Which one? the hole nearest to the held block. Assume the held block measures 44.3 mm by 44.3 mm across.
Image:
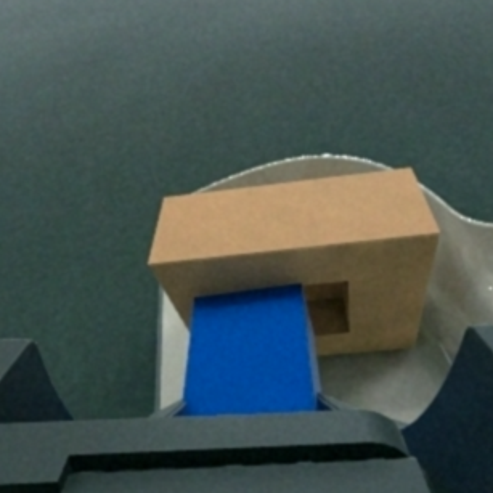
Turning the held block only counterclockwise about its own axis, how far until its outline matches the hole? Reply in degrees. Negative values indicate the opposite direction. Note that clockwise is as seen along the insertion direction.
-2

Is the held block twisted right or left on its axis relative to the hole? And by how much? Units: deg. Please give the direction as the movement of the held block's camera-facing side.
Left, 2 deg

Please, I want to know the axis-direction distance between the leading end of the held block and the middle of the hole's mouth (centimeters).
0.08 cm

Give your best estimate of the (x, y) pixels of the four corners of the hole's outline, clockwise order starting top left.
(236, 291), (348, 280), (349, 332), (255, 341)

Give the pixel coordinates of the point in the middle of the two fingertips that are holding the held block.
(249, 406)

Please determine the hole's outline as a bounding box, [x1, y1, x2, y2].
[236, 280, 349, 341]

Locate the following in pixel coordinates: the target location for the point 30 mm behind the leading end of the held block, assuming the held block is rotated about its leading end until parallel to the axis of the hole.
(258, 392)

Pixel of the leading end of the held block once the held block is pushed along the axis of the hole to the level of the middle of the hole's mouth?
(257, 314)

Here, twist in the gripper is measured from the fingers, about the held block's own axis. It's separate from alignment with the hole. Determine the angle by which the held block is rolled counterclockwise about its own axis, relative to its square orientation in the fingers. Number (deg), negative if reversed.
12

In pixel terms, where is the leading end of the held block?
(257, 316)

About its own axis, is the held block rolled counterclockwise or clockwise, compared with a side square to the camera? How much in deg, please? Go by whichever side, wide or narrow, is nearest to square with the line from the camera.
Counterclockwise, 11 deg

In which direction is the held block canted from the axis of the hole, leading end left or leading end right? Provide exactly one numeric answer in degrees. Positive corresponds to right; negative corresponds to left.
-1

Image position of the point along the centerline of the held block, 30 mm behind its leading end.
(259, 392)

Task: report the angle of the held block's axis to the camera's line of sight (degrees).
63 deg

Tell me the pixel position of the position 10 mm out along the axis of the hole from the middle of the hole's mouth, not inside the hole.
(299, 336)

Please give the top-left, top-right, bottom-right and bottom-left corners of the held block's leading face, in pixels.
(193, 297), (301, 282), (313, 333), (222, 344)

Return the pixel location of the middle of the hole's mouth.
(297, 313)

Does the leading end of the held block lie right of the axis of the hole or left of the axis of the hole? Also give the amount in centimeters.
Left, 1.73 cm
